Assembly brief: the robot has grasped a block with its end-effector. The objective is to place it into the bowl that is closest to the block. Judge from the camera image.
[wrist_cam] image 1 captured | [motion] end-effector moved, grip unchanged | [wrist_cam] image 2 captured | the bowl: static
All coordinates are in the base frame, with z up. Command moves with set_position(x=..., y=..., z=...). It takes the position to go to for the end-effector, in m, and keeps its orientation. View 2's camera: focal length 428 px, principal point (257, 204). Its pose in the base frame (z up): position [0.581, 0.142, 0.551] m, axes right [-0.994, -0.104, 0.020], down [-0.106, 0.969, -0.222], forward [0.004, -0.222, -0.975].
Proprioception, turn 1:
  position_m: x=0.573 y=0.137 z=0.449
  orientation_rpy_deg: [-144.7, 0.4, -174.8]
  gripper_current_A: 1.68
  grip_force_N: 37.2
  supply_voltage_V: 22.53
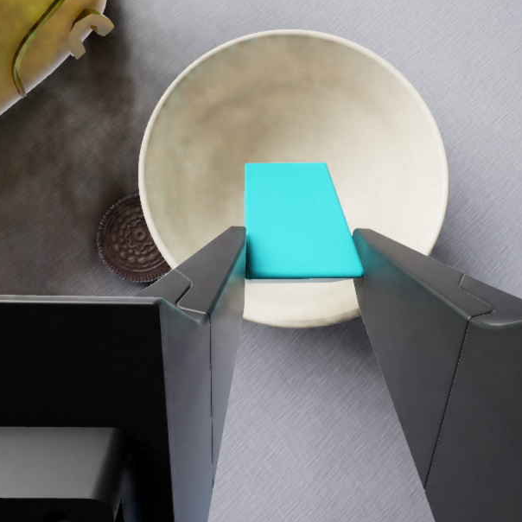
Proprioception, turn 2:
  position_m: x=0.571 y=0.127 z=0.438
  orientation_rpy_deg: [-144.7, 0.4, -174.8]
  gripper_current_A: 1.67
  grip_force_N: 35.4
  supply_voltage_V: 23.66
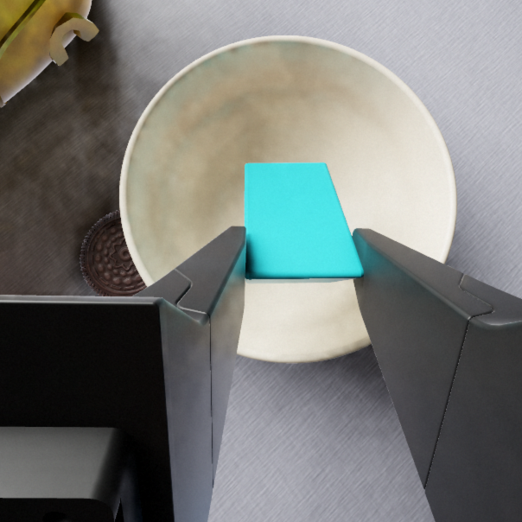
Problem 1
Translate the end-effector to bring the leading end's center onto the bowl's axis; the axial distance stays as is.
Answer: set_position(x=0.571, y=0.113, z=0.438)
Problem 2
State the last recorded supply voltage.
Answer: 23.66 V
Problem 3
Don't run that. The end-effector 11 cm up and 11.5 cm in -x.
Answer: set_position(x=0.456, y=0.127, z=0.548)
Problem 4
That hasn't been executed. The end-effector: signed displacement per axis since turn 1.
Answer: x=-0.002 y=-0.010 z=-0.011
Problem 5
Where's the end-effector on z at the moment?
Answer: 0.438
